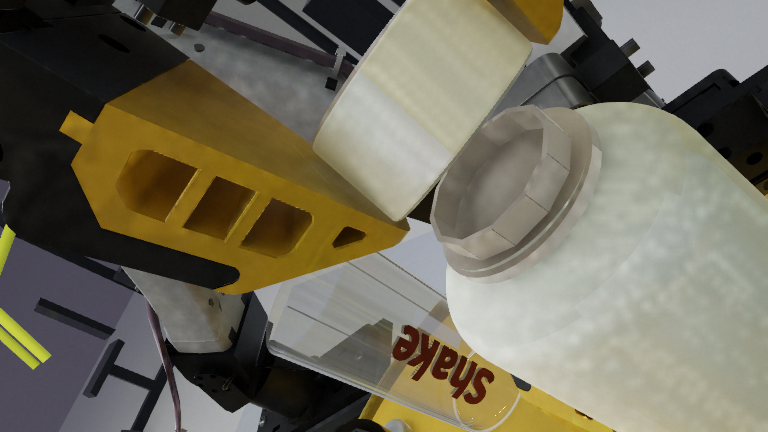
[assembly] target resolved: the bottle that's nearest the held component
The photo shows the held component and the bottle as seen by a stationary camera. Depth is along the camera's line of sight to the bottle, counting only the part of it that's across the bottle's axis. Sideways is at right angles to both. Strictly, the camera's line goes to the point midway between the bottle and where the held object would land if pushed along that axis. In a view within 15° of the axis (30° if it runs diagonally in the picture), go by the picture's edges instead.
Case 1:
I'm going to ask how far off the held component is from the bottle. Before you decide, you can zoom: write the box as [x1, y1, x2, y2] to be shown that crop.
[290, 0, 660, 370]
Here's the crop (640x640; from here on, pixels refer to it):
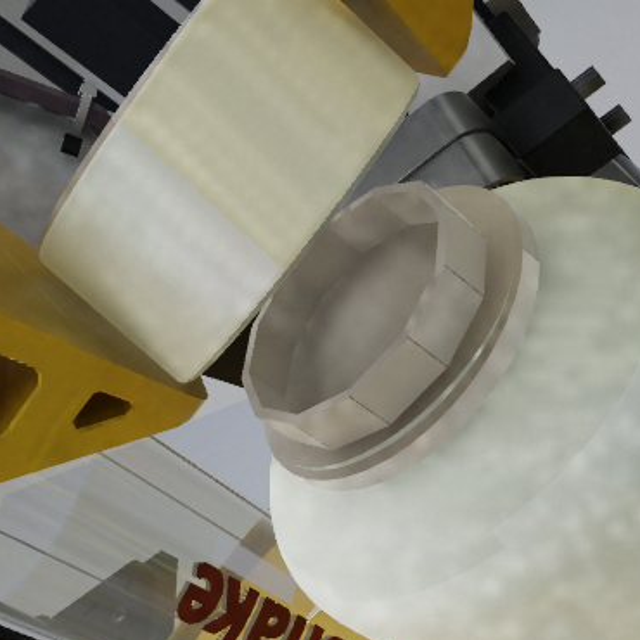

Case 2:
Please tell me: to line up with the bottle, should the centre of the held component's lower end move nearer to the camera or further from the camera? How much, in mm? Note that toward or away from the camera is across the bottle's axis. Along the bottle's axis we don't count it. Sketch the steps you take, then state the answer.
Leading end at (300, 240), bottle at (335, 301)
Gap along the axis ≈ 12.0 mm
Pushed straight on, it lands at (372, 293)
Its miss has a component of 24.0 px nearer to the camera
Scale that way ≈ 3.99 px/mm
Offset = 24.0 / 3.99 = 6.0 mm
Answer: further, 6.0 mm

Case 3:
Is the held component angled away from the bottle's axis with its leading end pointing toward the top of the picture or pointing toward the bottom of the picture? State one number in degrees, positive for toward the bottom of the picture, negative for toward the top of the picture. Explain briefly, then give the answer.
Leading end at (300, 240)
20 mm back along its center line: (166, 133)
If it were straight, that would be at (168, 140)
The difference has a component of 6.3 px toward the top of the picture
At about 9.05 px/mm, that's 6.3 / 9.05 = 0.7 mm
Its back end leans asin(0.7 / 20) = 2° that way, so its leading end points toward the bottom of the picture
Answer: 2

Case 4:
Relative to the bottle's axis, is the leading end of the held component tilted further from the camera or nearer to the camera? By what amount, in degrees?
nearer, 21°
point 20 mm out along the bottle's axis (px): (216, 215)
